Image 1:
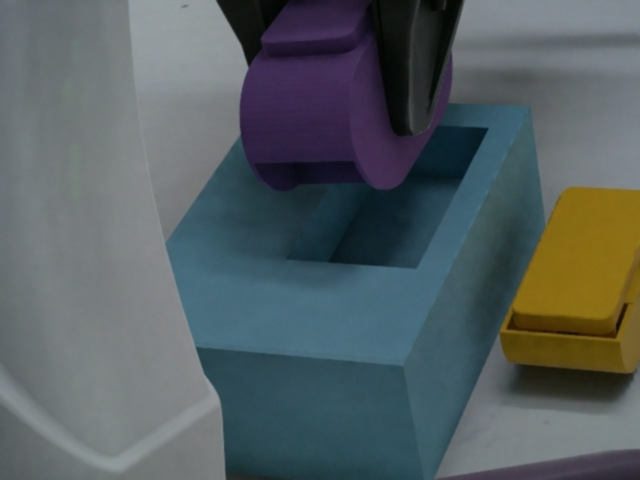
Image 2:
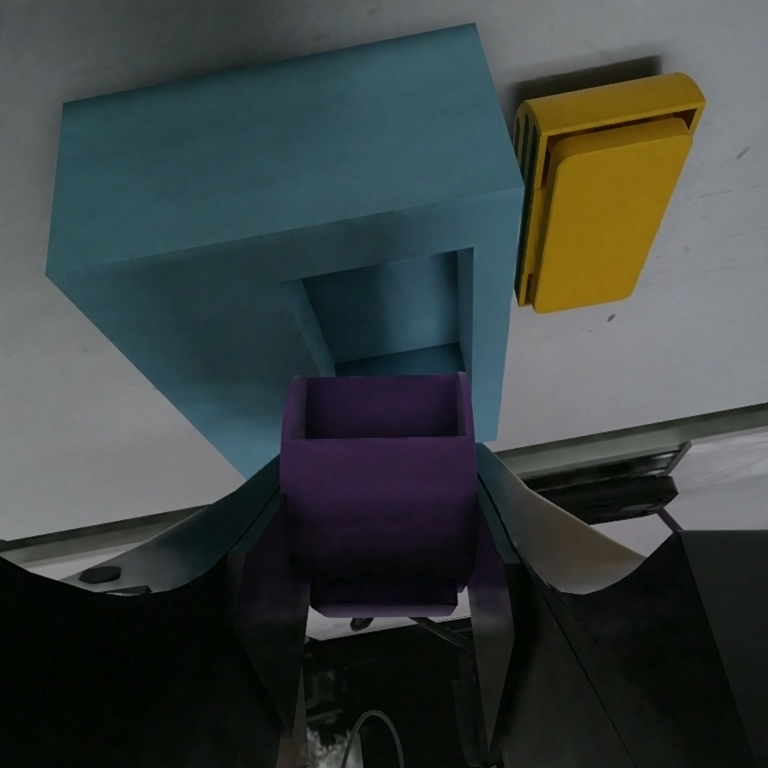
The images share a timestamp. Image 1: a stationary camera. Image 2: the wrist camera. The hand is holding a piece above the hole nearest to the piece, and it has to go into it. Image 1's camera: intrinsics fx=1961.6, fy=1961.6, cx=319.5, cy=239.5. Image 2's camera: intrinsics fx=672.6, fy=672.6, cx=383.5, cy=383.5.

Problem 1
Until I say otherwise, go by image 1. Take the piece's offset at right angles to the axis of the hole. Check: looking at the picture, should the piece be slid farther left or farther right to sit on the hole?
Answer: Farther right
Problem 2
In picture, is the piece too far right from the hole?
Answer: No
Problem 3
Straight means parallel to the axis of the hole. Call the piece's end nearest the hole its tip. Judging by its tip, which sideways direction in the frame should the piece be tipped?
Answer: Left
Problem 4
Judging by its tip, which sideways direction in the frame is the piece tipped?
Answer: Right
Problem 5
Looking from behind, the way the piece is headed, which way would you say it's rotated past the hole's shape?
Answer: Clockwise.
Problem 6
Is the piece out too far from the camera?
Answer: Yes
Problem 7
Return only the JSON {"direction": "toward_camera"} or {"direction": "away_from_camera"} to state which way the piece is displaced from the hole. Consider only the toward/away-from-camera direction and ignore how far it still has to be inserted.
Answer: {"direction": "away_from_camera"}
